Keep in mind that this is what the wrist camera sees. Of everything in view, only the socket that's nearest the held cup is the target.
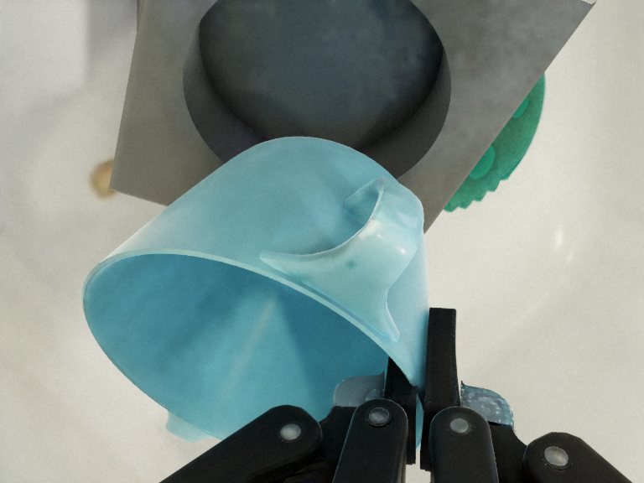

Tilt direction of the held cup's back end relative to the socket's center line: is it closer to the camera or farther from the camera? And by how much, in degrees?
2° farther
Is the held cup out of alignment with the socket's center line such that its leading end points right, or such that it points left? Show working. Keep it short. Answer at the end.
Leading end at (326, 214)
50 mm back along its center line: (267, 334)
If it were straight, that would be at (318, 340)
The difference has a component of 50.9 px left
At about 3.59 px/mm, that's 50.9 / 3.59 = 14.2 mm
Its back end leans asin(14.2 / 50) = 16° that way, so its leading end points right
Answer: right
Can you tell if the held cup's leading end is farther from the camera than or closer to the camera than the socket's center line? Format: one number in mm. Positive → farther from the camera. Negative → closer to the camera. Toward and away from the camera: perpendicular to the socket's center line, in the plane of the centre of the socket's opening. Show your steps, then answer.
Leading end at (326, 214), socket at (316, 100)
Gap along the axis ≈ 14.1 mm
Pushed straight in, it lands at (327, 186)
Its miss has a component of 84.9 px farther from the camera
Scale that way ≈ 2.44 px/mm
Offset = 84.9 / 2.44 = 34.8 mm
Answer: 34.8
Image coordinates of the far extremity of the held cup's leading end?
(321, 275)
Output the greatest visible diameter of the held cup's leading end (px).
195
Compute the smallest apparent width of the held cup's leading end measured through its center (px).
133
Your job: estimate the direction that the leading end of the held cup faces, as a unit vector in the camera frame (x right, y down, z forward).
[0.33, -0.70, 0.64]
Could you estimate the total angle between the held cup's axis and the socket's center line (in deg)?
17
